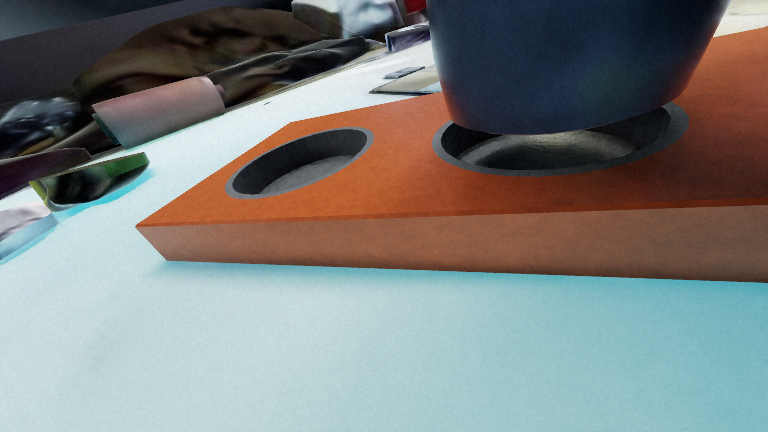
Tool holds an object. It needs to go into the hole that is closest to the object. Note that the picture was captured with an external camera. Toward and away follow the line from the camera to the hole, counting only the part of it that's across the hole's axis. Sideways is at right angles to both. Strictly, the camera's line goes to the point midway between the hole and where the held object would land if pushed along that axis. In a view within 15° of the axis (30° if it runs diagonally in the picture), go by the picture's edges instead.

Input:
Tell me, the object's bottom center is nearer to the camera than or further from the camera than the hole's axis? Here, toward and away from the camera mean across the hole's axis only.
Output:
nearer
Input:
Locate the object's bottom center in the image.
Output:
(546,101)
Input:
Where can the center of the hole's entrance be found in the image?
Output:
(537,123)
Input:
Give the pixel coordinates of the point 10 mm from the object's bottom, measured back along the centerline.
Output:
(550,48)
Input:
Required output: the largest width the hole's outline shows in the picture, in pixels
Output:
231
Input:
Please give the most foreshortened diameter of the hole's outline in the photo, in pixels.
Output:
75
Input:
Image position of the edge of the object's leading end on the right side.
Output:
(678,85)
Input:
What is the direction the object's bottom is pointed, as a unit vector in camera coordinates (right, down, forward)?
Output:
[0.25, 0.80, 0.55]
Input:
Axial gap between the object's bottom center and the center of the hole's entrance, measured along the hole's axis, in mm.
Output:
5 mm
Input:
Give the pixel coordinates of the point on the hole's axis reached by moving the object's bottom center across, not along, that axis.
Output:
(538,100)
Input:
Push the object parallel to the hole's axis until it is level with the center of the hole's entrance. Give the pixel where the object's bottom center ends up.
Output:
(544,125)
